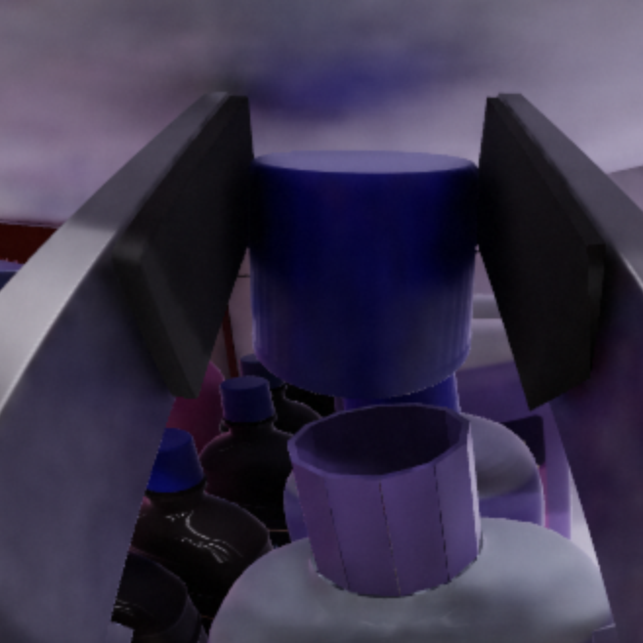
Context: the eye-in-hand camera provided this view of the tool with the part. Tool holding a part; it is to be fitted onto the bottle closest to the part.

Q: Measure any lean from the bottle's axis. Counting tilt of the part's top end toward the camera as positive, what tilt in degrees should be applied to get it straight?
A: -16°
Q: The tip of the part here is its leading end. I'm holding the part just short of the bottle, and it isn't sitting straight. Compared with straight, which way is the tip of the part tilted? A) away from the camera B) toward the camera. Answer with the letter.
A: A
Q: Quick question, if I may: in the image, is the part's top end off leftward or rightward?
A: It is off 7° rightward.
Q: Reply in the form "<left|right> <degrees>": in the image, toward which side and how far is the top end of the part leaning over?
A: right 7
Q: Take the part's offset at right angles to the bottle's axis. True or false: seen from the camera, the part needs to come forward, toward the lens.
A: True
